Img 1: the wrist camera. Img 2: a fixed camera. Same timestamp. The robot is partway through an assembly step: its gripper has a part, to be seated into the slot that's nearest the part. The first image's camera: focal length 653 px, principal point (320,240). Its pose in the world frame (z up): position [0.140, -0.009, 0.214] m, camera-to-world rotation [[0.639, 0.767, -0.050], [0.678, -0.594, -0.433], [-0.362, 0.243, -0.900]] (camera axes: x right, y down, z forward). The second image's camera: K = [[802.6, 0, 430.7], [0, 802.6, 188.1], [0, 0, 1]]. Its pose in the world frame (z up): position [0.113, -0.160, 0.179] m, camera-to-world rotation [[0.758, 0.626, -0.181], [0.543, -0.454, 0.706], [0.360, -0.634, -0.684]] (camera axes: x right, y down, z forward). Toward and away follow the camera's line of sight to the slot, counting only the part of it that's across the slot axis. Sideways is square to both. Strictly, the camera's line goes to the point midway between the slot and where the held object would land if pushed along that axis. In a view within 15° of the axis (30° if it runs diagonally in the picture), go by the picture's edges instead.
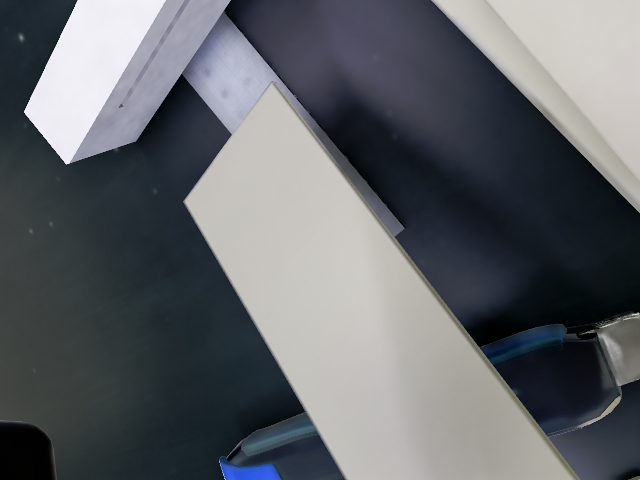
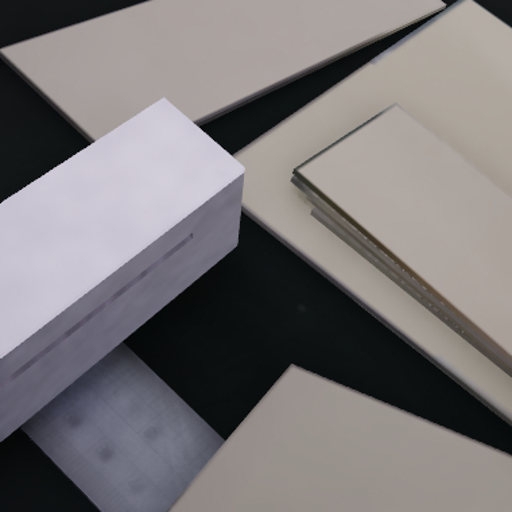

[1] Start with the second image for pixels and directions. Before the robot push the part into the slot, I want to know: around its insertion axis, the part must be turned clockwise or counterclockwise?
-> Counterclockwise
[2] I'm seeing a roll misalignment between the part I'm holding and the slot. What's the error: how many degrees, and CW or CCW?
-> 11° CW
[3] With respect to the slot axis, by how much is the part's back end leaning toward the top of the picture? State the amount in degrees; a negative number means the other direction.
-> 15
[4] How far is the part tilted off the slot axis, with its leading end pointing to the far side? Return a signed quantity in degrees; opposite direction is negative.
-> 20
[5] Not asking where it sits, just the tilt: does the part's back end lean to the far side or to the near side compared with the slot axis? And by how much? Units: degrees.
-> Near side, 20°
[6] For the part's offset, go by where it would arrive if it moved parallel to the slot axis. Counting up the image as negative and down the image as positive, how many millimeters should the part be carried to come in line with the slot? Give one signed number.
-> -3.1 mm
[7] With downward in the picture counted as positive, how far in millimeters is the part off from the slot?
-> +3.1 mm
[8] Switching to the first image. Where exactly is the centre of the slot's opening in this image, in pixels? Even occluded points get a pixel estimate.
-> (154,53)
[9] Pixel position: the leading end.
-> (227,144)
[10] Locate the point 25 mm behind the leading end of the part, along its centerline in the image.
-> (264,199)
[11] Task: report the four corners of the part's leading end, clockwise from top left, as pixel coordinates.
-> (271,80), (276,82), (187,201), (182,201)
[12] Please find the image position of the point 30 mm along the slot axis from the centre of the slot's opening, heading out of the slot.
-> (214,125)
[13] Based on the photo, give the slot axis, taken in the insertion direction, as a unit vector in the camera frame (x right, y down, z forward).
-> [-0.64, -0.77, 0.05]
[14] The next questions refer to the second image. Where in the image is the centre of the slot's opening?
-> (88,317)
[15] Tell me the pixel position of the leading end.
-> (211,461)
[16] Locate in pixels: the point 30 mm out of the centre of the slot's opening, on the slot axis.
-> (198,423)
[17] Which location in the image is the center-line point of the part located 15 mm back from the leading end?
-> (278,493)
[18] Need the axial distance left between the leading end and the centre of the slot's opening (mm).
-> 36.3 mm
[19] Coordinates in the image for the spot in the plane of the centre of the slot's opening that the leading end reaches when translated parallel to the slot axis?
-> (77,331)
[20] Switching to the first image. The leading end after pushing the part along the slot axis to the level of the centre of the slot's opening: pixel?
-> (155,58)
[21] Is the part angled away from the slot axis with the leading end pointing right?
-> Yes
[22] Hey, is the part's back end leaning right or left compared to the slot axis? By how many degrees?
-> Left, 5°
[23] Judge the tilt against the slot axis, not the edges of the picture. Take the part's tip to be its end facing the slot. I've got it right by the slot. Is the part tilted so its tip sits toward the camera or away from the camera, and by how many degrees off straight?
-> Tip away from the camera, 24°
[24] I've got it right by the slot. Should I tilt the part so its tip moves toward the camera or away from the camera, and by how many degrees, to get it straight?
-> Tip toward the camera, 24°
